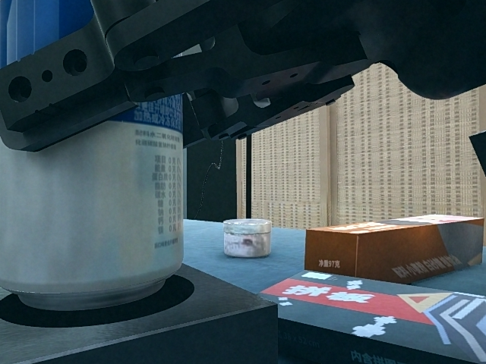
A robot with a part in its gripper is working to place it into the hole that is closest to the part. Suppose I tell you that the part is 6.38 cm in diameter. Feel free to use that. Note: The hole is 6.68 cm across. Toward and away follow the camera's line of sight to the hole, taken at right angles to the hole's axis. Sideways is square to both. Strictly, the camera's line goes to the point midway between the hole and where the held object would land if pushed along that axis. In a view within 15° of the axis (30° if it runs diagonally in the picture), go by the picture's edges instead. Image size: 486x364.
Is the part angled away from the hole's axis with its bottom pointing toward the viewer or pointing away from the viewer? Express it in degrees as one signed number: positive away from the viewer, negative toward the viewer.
0
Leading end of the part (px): [97, 289]
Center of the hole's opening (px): [103, 292]
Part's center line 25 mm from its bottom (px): [96, 221]
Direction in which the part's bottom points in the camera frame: [0.01, 1.00, -0.01]
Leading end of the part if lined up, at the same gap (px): [103, 289]
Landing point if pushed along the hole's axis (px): [97, 291]
